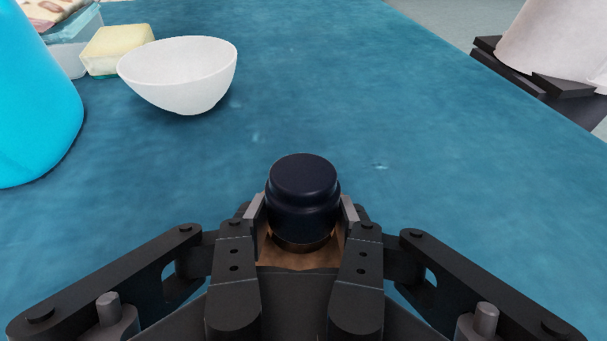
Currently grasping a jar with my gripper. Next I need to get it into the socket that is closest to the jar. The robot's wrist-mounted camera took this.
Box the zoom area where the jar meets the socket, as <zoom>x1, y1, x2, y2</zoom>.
<zoom>250, 120, 410, 280</zoom>
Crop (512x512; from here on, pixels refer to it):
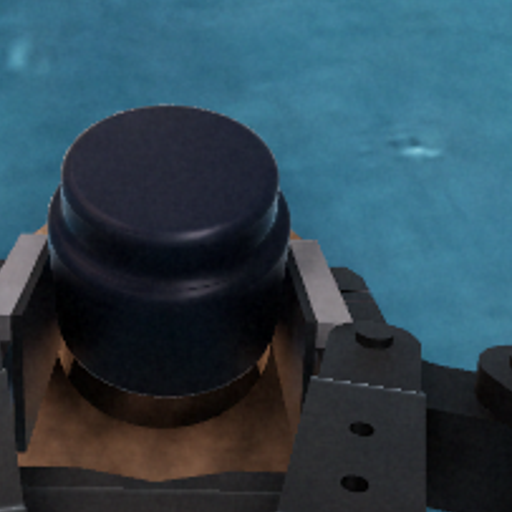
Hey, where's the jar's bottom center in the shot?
(167, 311)
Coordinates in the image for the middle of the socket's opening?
(164, 329)
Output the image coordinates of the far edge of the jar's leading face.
(166, 237)
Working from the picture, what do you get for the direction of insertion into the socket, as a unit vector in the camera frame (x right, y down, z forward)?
[0.00, 0.70, 0.72]
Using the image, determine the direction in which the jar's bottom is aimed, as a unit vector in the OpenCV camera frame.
[-0.02, 0.79, 0.62]
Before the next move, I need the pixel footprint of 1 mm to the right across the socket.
5.2
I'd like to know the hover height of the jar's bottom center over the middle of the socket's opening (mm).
9.4 mm
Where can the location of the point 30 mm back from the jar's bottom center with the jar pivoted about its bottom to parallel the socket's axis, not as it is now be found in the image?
(166, 203)
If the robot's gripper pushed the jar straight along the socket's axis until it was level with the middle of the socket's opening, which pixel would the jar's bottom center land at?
(167, 340)
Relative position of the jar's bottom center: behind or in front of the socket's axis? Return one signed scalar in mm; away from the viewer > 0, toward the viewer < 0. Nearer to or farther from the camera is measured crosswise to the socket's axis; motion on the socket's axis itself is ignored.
-2.4
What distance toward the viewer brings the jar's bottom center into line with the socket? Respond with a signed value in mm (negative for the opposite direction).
-2.4
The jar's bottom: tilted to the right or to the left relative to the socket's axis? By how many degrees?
Left, 1 degree
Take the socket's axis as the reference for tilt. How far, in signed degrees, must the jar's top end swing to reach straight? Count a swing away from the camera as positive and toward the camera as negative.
-8°
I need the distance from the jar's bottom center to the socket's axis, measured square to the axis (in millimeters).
2.5 mm
